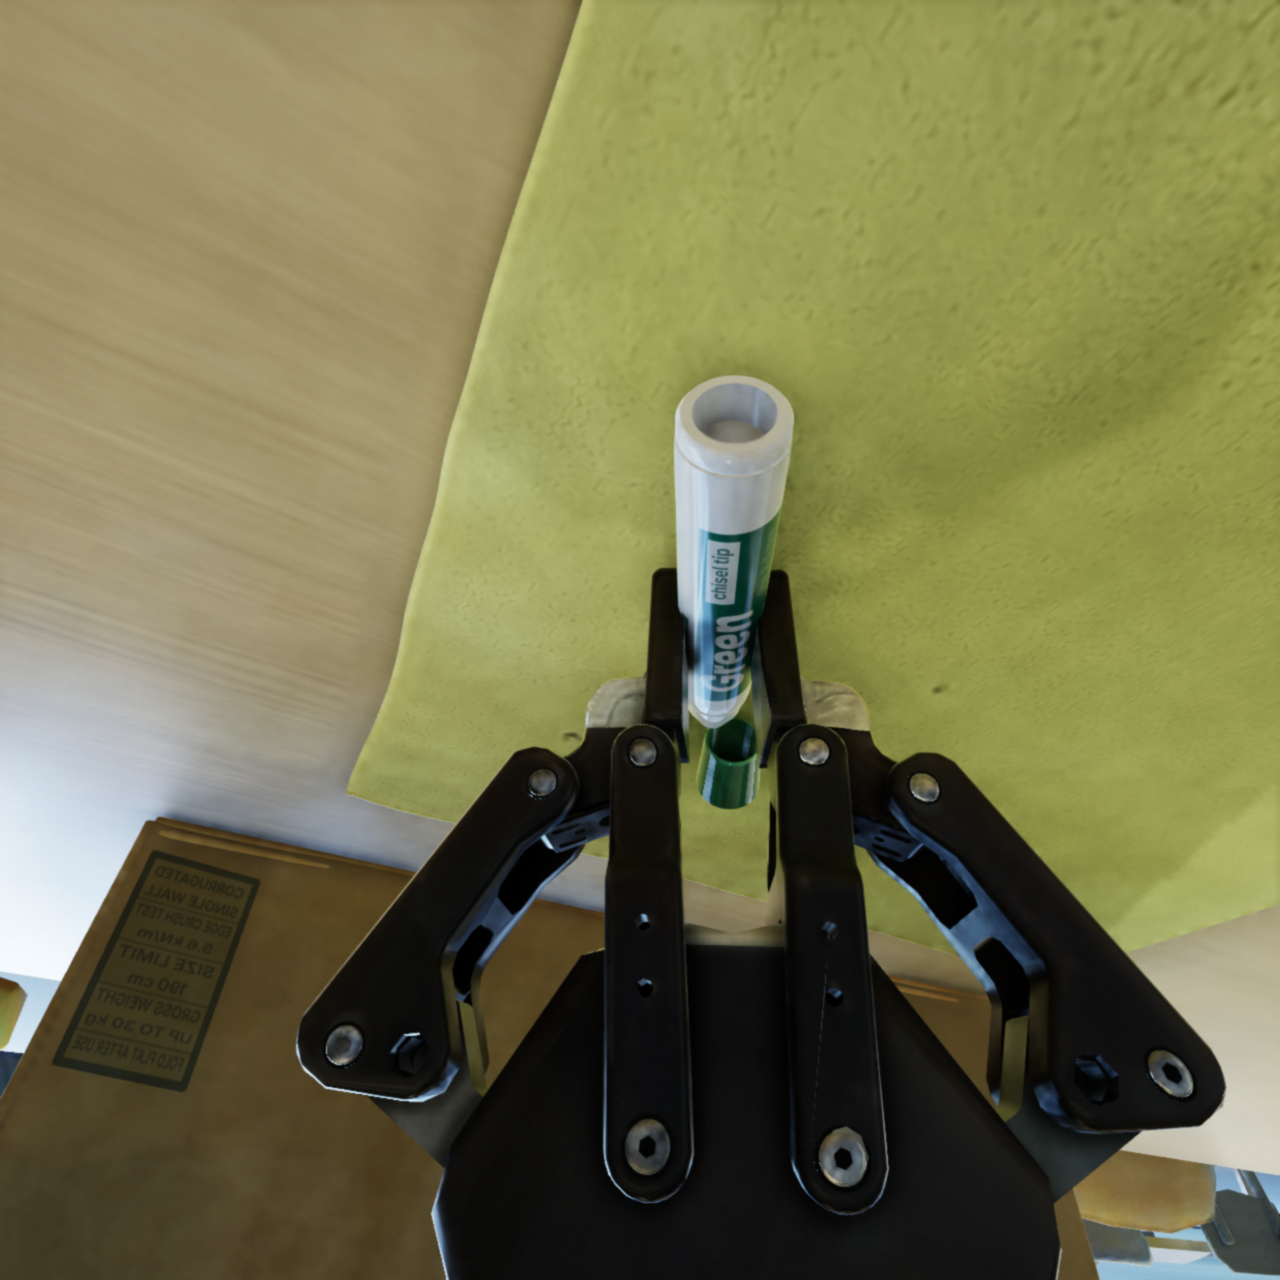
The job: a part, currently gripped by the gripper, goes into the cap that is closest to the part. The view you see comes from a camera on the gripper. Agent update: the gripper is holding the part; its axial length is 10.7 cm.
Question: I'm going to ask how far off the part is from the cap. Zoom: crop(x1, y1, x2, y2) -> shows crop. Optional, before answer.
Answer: crop(540, 580, 780, 820)
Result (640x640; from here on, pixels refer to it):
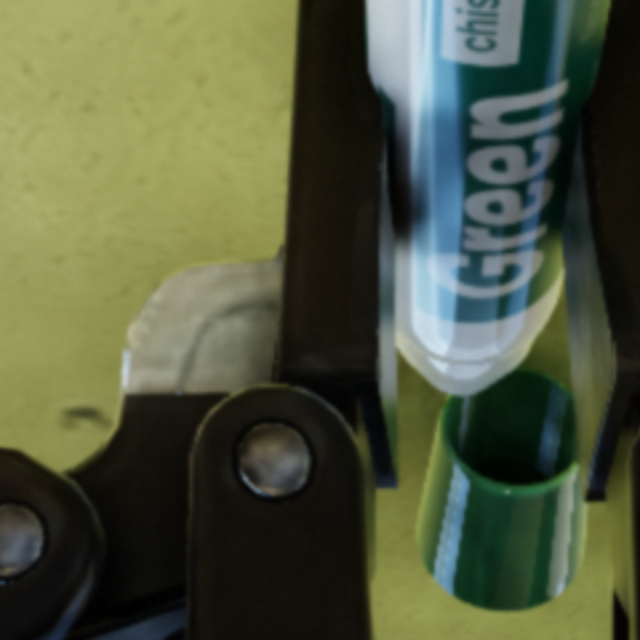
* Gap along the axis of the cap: 8.5 mm

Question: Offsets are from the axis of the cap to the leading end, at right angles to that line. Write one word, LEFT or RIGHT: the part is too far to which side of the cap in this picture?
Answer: LEFT

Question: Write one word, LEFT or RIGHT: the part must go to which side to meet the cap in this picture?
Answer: RIGHT
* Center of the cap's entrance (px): (514, 426)
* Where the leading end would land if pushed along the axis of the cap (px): (456, 406)
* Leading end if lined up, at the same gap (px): (521, 379)
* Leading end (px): (460, 359)
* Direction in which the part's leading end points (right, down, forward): [0.06, 0.50, 0.86]

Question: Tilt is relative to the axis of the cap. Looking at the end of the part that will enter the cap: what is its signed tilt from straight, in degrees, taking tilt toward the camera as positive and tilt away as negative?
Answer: -12°

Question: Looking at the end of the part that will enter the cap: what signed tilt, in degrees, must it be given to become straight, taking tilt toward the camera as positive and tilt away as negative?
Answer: 12°

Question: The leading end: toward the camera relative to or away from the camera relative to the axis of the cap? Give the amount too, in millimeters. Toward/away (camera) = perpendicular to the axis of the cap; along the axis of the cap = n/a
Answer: 1.5 mm away

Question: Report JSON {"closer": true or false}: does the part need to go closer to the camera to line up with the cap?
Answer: {"closer": true}
